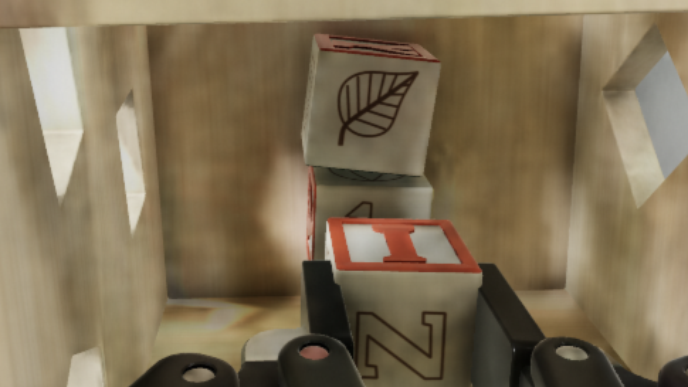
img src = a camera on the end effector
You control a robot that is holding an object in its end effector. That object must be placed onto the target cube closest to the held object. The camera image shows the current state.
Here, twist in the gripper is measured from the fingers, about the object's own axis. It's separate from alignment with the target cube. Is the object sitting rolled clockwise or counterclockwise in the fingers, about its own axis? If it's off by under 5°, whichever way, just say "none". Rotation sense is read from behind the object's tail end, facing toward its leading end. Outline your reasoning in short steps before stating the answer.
Across its leading end, its midline runs from (323, 276) to (446, 278)
Square in the fingers, that would run from (323, 277) to (446, 278)
So it's rolled about 1° clockwise
So: none
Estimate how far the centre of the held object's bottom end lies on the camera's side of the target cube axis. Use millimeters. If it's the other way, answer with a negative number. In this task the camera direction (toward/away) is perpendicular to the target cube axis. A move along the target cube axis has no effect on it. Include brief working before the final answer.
Leading end at (385, 277), target cube at (371, 242)
Gap along the axis ≈ 14.6 mm
Pushed straight on, it lands at (377, 253)
Its miss has a component of 12.6 px farther from the camera
Scale that way ≈ 3.6 px/mm
Offset = 12.6 / 3.6 = 3.5 mm
So: -3.5
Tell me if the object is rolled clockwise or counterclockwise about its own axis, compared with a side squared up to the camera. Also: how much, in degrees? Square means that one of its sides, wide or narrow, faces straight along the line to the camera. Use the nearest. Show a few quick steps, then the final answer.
Across its leading end, its midline runs from (323, 276) to (446, 278)
Square to the camera, that would run from (326, 295) to (444, 259)
So it's rolled about 20° clockwise
So: clockwise, 20°
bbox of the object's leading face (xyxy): [321, 215, 451, 336]
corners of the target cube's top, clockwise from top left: (314, 185), (435, 187), (427, 296), (310, 294)
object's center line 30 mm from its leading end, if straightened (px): (404, 340)
